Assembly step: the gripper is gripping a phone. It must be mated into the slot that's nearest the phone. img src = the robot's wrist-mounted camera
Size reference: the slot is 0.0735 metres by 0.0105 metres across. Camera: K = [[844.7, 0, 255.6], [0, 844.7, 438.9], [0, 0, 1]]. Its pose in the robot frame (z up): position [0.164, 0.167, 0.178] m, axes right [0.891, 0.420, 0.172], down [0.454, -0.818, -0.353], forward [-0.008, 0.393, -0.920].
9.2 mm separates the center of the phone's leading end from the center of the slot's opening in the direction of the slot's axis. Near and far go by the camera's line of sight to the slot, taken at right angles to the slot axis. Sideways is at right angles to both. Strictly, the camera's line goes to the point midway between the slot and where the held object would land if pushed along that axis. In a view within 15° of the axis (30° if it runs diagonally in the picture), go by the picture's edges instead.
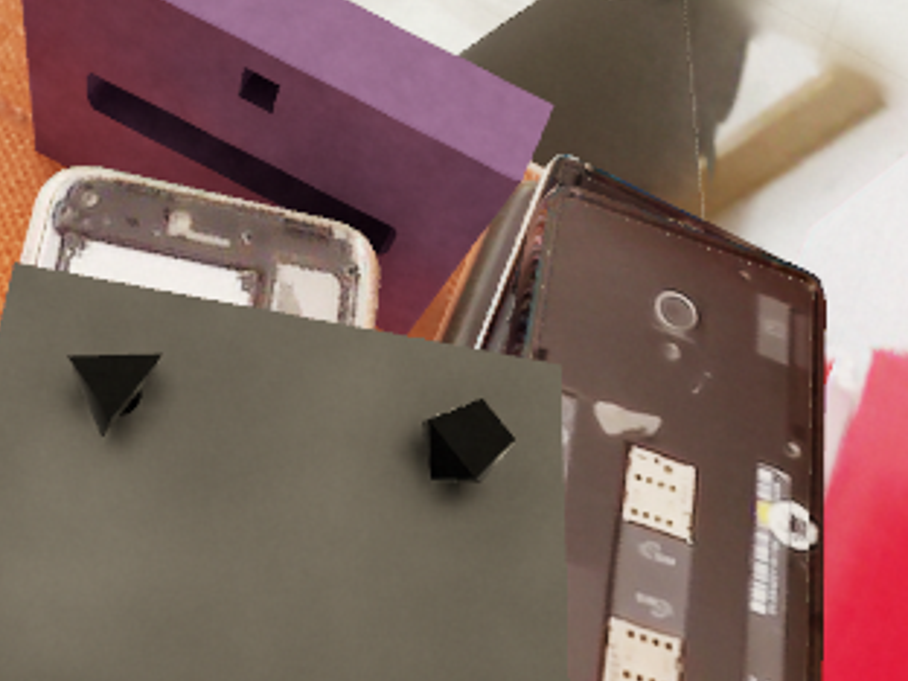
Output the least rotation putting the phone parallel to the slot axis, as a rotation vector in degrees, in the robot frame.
[-3, 0, -18]

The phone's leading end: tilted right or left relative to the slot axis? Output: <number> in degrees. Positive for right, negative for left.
-18

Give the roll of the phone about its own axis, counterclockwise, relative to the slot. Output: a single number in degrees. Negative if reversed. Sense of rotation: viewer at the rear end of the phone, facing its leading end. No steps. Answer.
-1

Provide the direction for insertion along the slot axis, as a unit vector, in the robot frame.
[0.00, 1.00, 0.00]
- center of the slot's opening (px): (239, 167)
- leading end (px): (217, 202)
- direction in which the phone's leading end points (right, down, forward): [0.13, -0.94, 0.32]
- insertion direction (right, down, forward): [0.42, -0.82, 0.39]
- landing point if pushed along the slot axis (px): (236, 172)
